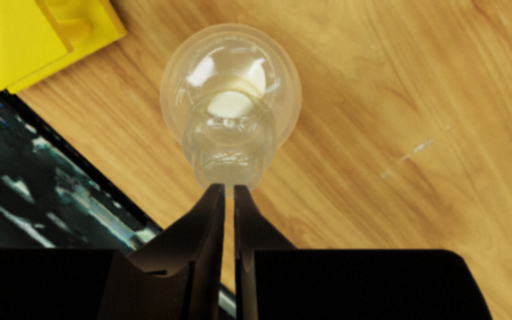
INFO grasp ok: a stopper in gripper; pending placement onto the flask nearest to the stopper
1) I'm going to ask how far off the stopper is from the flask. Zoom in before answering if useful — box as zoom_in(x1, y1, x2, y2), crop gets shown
zoom_in(130, 20, 290, 180)
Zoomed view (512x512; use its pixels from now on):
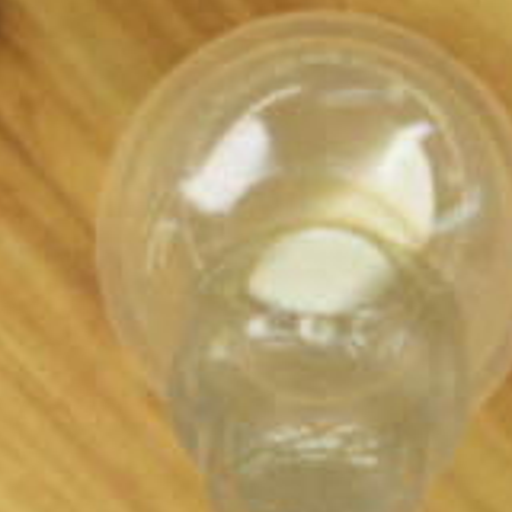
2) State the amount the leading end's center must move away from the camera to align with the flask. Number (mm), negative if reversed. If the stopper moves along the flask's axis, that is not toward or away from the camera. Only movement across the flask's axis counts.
-1
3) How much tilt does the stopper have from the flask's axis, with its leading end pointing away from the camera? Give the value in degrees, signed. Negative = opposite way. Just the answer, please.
-21
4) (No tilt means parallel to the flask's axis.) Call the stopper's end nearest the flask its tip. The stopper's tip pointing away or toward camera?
toward
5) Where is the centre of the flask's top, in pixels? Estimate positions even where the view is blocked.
(323, 306)
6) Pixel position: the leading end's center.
(321, 343)
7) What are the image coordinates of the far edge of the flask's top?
(321, 403)
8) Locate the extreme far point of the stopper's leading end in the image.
(319, 450)
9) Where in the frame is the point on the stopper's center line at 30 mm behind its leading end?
(313, 508)
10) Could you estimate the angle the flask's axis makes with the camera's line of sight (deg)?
16°
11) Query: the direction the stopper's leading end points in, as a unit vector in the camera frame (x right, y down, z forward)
[-0.02, -0.69, 0.72]
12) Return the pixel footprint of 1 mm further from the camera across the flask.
6.8
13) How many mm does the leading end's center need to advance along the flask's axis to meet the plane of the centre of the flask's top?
15 mm
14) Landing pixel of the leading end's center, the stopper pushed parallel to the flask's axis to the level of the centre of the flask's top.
(322, 311)
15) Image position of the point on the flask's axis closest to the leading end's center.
(322, 338)
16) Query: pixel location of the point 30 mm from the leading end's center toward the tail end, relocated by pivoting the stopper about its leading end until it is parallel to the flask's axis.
(319, 426)
